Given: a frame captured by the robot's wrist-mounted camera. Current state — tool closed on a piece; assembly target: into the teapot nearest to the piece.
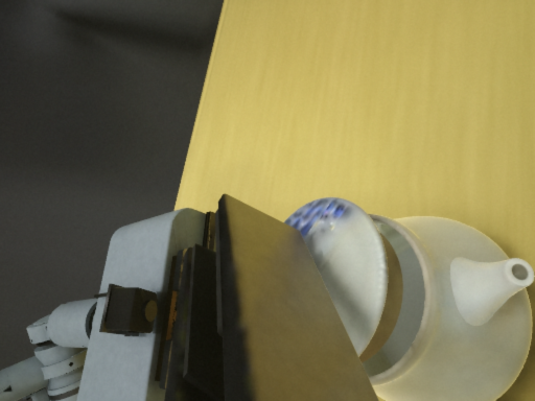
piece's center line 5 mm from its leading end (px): [332, 288]
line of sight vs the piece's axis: 44°
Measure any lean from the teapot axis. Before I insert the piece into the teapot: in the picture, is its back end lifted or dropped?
Lifted
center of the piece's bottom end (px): [342, 291]
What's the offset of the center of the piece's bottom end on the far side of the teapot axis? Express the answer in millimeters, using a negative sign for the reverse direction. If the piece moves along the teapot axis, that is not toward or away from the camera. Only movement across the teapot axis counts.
+1.0
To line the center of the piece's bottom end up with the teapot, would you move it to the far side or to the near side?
near side
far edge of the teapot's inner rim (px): [298, 280]
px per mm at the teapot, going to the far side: 2.2
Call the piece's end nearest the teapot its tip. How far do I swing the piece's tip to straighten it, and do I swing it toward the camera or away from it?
4°, away from the camera
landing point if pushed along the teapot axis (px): [348, 292]
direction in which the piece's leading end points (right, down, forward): [0.78, 0.32, 0.53]
